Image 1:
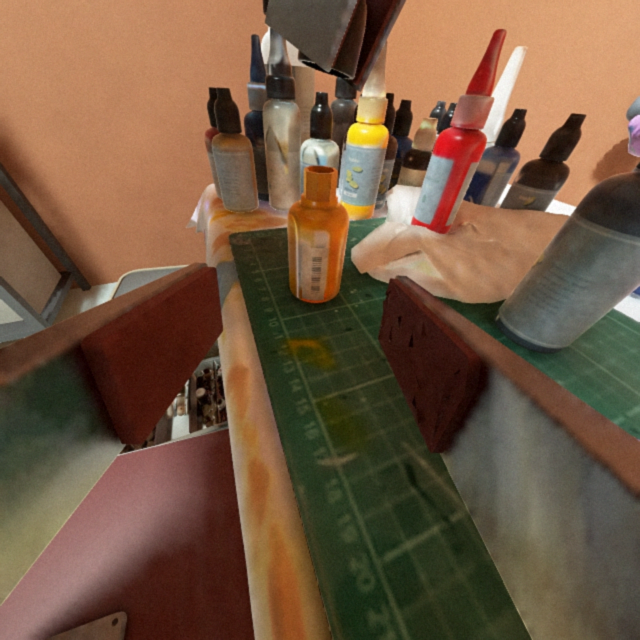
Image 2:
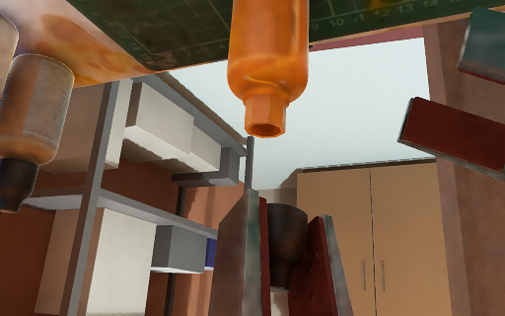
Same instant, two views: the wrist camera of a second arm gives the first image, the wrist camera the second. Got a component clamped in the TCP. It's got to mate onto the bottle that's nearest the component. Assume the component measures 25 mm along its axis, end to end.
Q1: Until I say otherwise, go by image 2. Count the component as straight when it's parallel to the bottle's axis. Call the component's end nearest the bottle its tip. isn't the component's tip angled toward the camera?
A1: no
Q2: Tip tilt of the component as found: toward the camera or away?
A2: As found, the tip is tilted 10° away from the camera.
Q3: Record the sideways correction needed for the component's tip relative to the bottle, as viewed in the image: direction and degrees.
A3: Left, 3°
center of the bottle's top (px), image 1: (321, 169)
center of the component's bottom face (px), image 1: (326, 70)
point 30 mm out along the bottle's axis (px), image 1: (326, 71)
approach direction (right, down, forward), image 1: [-0.06, 0.72, 0.69]
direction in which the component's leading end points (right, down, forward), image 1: [-0.23, 0.74, 0.63]
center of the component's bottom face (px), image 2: (279, 214)
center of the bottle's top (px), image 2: (264, 130)
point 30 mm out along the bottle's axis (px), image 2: (260, 212)
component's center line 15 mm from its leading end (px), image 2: (275, 258)
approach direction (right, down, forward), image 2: [0.05, -0.94, 0.33]
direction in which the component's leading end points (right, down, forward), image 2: [0.12, -0.86, 0.49]
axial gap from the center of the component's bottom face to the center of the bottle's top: 30 mm
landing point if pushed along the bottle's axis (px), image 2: (281, 131)
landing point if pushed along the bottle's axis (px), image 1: (320, 173)
